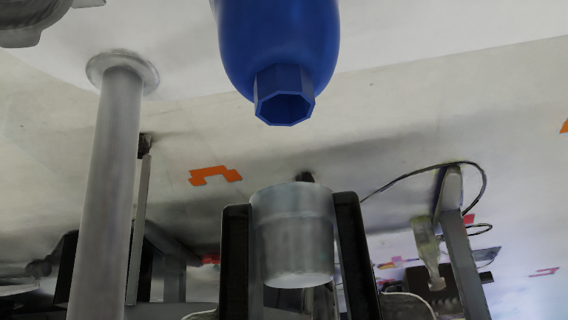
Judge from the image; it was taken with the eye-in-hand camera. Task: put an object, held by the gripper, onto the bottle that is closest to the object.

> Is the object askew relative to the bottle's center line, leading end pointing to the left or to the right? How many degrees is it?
0 degrees
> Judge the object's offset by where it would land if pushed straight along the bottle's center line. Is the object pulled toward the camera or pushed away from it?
pushed
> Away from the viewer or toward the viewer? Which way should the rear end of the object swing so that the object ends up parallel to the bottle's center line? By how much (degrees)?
toward, 3 degrees
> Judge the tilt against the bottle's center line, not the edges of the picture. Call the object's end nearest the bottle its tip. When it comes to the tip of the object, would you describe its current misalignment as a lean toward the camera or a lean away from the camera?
Toward
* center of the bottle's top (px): (284, 109)
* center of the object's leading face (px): (292, 198)
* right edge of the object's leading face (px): (335, 195)
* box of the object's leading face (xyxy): [249, 180, 335, 213]
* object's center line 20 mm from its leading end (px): (298, 268)
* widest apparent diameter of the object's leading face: 86 px
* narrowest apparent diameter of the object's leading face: 32 px
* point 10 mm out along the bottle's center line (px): (287, 135)
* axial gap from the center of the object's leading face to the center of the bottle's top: 30.4 mm
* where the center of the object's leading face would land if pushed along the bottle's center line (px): (284, 112)
